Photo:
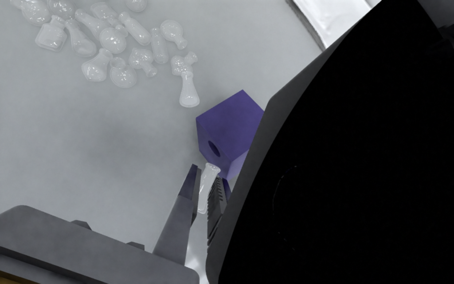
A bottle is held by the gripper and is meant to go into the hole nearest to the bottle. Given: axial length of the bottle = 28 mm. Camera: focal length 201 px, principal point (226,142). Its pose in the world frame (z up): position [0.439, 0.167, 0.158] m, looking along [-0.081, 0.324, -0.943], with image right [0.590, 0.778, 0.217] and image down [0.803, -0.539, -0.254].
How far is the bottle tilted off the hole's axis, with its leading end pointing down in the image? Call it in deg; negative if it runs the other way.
-27

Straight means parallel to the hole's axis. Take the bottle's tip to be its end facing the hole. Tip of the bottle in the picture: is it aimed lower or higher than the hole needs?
higher

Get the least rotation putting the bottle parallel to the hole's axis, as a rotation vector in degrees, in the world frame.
[3, 0, -27]

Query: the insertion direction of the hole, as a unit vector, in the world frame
[0.00, 1.00, 0.00]

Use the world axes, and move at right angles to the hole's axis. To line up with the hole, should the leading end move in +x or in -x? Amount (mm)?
8.2 mm -x

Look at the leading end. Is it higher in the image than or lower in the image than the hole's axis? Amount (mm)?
8.7 mm lower

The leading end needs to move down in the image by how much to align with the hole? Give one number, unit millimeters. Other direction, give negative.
-8.7

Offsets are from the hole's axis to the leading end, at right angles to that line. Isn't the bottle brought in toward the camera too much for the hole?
No
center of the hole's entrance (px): (214,148)
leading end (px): (213,166)
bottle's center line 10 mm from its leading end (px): (206,180)
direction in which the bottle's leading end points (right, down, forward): [0.42, -0.83, 0.37]
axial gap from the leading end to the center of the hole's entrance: 4.6 mm
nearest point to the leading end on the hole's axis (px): (207,153)
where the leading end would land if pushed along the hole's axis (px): (219,162)
